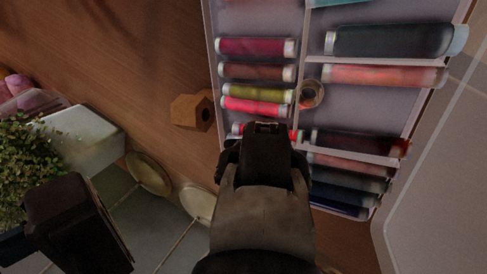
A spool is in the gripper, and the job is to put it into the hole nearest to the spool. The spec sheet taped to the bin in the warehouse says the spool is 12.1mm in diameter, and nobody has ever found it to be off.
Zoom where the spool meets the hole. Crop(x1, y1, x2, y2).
crop(170, 70, 270, 170)
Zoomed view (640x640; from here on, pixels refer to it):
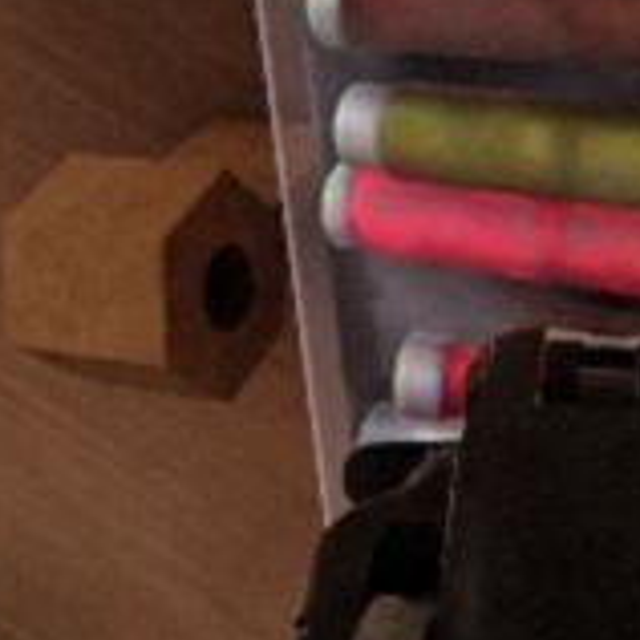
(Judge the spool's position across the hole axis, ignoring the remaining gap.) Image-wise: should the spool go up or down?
Up
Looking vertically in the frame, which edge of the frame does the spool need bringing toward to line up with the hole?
The top edge
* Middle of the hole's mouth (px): x=228, y=288
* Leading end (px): x=406, y=374
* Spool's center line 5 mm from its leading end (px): x=440, y=378
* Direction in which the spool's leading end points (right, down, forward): [-0.97, -0.13, 0.20]
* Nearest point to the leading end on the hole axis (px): x=414, y=310
